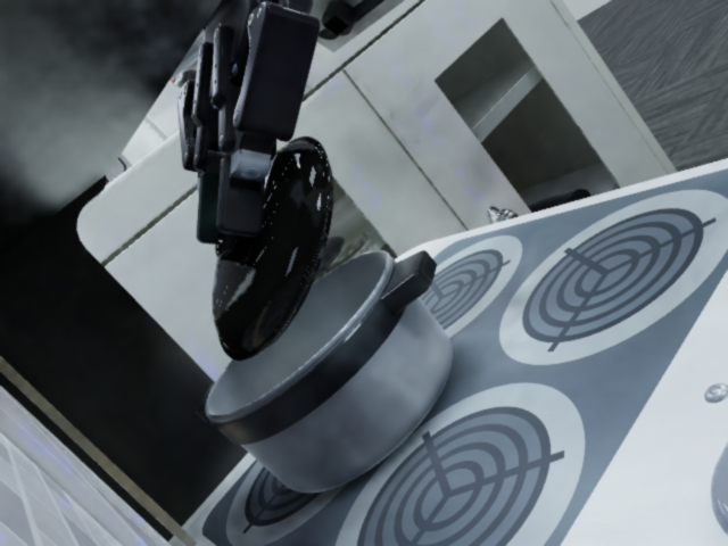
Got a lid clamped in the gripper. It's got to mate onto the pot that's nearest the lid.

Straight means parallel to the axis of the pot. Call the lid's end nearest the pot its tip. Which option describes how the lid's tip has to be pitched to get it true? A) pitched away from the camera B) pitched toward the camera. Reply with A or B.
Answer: B

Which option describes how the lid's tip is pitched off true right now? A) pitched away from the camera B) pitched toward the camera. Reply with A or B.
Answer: A

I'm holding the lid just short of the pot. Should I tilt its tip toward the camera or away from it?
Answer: Toward the camera.

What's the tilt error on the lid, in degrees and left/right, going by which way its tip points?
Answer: 28° right

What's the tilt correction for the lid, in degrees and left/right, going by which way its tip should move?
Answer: 28° left

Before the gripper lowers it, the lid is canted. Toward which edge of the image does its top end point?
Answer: Left

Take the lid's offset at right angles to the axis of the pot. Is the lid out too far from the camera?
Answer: Yes

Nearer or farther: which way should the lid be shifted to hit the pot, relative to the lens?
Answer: Nearer

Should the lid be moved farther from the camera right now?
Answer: No

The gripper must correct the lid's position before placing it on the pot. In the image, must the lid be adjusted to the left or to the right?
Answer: To the left

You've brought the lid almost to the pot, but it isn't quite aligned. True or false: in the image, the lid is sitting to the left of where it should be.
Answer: False
